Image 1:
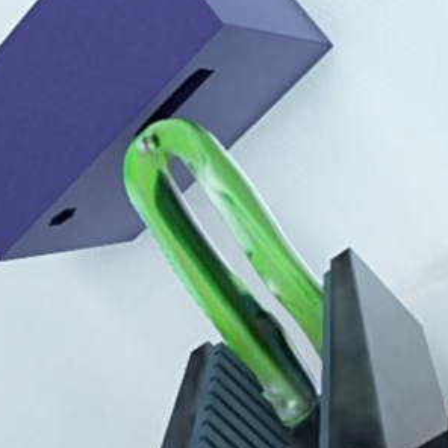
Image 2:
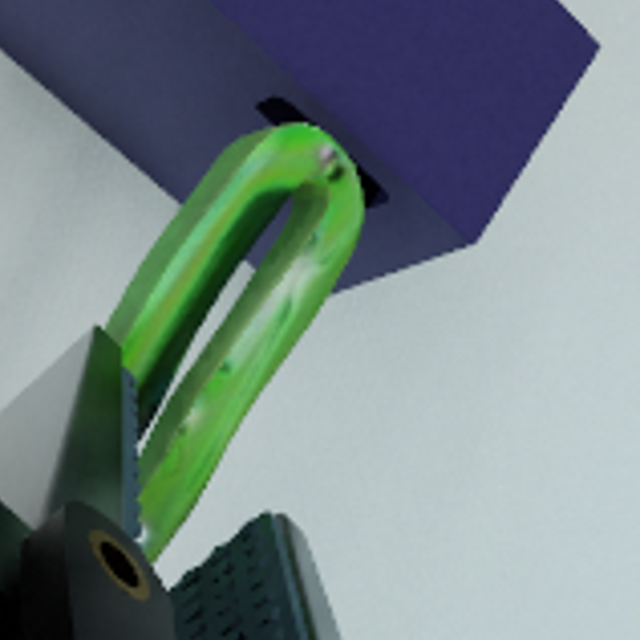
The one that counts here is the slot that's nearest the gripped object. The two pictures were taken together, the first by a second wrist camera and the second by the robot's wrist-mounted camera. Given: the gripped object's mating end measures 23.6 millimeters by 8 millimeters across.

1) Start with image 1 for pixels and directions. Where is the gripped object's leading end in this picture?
(149, 133)
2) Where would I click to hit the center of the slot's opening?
(172, 104)
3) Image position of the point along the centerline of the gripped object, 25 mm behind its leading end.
(210, 224)
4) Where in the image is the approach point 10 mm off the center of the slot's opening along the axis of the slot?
(196, 137)
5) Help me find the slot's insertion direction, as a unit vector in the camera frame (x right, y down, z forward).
[-0.56, -0.72, 0.40]
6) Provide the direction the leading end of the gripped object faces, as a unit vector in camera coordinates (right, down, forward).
[-0.54, -0.71, 0.45]
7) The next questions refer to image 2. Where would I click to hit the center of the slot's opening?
(324, 152)
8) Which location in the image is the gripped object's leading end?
(326, 149)
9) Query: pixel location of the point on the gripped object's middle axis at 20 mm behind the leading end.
(255, 257)
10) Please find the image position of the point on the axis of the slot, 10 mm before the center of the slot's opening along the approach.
(289, 203)
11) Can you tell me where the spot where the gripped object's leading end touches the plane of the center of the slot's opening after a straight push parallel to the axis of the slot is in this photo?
(349, 115)
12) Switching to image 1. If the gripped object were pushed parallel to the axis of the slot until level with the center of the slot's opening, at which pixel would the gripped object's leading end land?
(133, 111)
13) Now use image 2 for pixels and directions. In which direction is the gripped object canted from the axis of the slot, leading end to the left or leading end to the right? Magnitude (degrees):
Left, 1°
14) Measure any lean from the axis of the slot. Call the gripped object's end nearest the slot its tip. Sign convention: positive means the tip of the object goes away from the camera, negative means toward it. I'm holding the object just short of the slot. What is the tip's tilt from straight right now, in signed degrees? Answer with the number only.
3
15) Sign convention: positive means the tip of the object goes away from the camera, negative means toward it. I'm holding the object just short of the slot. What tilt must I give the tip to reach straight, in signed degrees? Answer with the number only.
-3
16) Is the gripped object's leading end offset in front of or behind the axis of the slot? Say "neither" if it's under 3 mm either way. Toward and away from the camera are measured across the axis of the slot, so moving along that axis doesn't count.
In front
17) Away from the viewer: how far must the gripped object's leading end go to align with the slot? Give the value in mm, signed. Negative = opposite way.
+12.7
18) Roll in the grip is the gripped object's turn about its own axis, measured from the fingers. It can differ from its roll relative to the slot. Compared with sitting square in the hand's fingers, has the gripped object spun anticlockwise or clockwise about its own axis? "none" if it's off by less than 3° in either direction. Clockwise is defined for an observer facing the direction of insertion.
Clockwise
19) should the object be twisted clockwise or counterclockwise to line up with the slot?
counterclockwise
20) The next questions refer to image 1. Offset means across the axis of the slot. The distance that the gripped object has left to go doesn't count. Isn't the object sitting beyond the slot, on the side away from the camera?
No
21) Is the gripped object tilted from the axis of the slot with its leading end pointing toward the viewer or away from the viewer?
Away
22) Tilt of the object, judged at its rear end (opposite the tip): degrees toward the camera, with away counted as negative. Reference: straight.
3°
